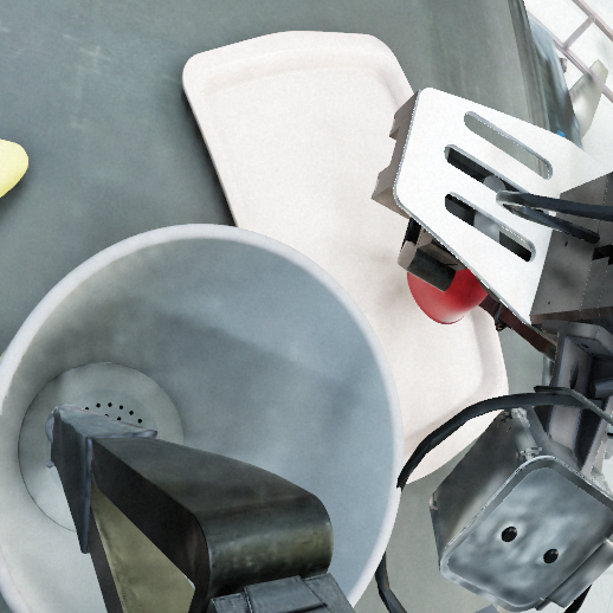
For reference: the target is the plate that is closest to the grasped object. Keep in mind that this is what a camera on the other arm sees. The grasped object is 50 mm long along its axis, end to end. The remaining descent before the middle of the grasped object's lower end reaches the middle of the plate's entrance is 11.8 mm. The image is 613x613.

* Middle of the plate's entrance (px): (378, 241)
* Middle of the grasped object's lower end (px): (438, 280)
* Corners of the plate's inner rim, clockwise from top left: (186, 67), (387, 42), (509, 397), (326, 499)
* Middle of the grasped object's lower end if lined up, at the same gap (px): (393, 234)
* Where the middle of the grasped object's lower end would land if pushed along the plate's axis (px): (423, 285)

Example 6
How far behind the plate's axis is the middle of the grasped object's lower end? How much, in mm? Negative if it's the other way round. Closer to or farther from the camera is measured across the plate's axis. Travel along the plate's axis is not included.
22.0

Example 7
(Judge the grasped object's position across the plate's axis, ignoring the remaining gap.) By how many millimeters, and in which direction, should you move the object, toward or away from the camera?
22.0 mm toward the camera

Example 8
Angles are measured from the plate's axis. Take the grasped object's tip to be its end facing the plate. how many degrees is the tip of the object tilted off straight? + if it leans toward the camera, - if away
-11°

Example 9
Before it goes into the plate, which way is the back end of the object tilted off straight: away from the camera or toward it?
The back end is tilted 11° toward the camera.

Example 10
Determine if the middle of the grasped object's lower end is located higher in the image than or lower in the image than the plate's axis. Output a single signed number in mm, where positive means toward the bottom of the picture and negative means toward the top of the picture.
27.3

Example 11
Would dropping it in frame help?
No

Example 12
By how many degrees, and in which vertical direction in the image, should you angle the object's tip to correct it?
10° up

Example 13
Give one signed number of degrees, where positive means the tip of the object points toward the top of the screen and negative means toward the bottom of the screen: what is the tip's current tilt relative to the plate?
-10
